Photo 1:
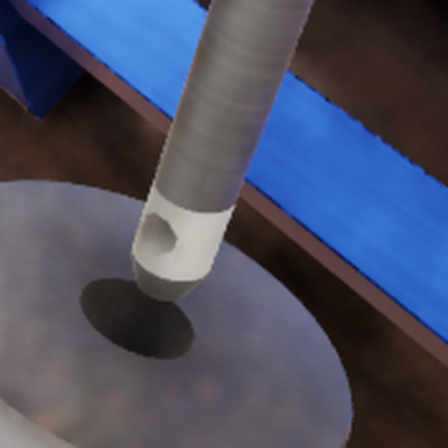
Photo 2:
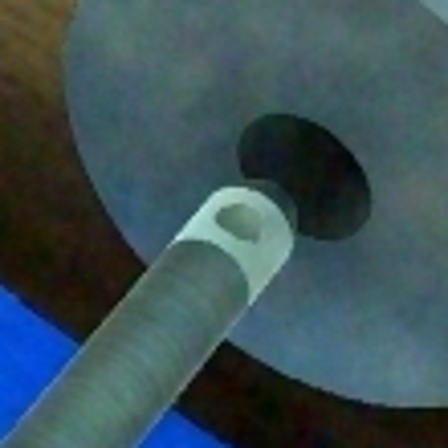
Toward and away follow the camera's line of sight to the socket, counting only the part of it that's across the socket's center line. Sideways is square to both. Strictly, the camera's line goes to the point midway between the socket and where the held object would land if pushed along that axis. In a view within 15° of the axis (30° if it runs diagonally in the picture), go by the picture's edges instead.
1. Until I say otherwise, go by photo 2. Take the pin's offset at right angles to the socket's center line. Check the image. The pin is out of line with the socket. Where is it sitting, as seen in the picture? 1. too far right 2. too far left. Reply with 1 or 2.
2
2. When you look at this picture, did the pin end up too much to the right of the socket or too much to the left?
left
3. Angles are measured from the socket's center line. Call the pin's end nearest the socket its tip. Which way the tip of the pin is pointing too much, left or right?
It points too much to the left.
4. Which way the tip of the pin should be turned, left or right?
It should be turned to the right.
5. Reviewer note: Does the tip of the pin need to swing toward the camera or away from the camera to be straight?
The tip needs to swing 9° toward the camera.
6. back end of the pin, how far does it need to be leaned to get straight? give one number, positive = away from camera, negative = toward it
+9°
